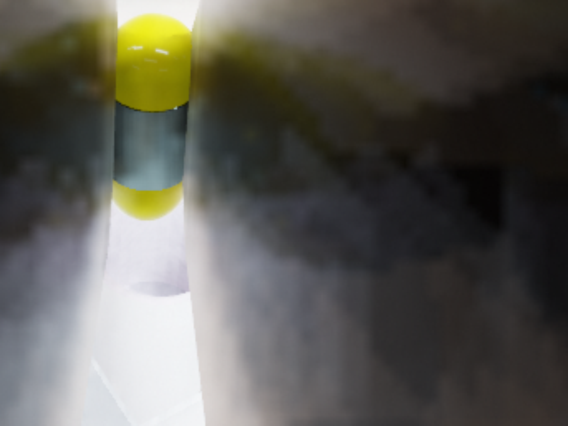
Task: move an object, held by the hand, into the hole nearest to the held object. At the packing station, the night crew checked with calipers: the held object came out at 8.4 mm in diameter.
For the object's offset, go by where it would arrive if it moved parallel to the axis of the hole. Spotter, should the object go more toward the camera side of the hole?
No
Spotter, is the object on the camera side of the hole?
Yes
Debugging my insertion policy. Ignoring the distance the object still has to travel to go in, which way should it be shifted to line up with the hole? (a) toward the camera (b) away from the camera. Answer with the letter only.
b
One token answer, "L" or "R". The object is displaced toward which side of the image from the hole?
L
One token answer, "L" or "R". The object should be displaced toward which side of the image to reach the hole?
R
